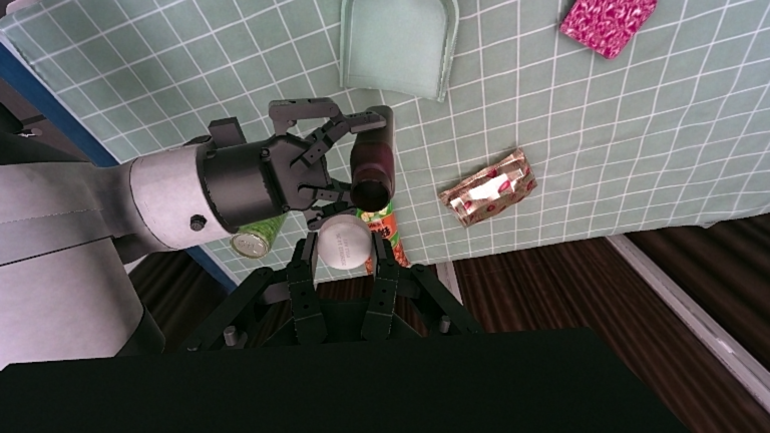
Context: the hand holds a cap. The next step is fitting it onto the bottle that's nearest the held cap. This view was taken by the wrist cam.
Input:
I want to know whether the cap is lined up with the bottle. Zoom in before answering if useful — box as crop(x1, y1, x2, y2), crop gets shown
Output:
crop(270, 140, 410, 280)
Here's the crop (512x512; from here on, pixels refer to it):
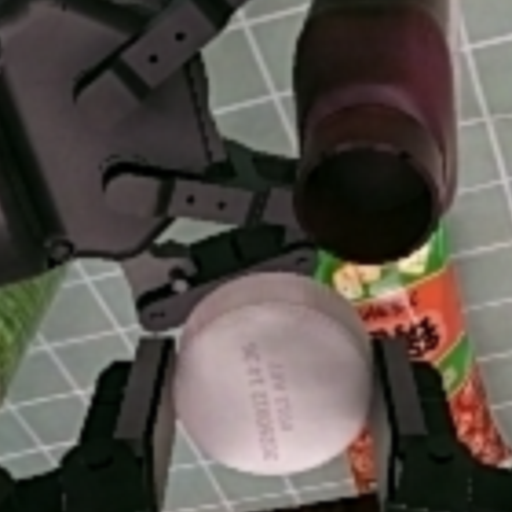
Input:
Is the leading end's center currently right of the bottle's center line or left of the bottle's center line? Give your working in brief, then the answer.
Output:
Leading end at (276, 356), bottle at (366, 206)
Gap along the axis ≈ 33.6 mm
Pushed straight on, it lands at (296, 262)
Its miss has a component of 60.4 px left
Scale that way ≈ 4.2 px/mm
Offset = 60.4 / 4.2 = 14.4 mm
Answer: left
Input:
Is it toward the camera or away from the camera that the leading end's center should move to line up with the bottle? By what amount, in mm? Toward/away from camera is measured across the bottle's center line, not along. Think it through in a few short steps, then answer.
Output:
Leading end at (276, 356), bottle at (366, 206)
Gap along the axis ≈ 33.6 mm
Pushed straight on, it lands at (296, 262)
Its miss has a component of 67.7 px away from the camera
Scale that way ≈ 3.41 px/mm
Offset = 67.7 / 3.41 = 19.9 mm
Answer: toward, 19.9 mm
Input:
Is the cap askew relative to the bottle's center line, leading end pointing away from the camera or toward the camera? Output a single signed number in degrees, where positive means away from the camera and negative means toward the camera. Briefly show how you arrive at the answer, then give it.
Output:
Leading end at (276, 356)
10 mm back along its center line: (275, 382)
If it were straight, that would be at (269, 389)
The difference has a component of 7.0 px toward the camera
At about 3.43 px/mm, that's 7.0 / 3.43 = 2.0 mm
Its tail end leans asin(2.0 / 10) = 12° that way, so its leading end points away from the camera
Answer: +12
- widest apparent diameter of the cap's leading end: 194 px
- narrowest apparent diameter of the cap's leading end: 164 px
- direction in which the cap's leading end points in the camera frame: [-0.12, -0.46, 0.88]
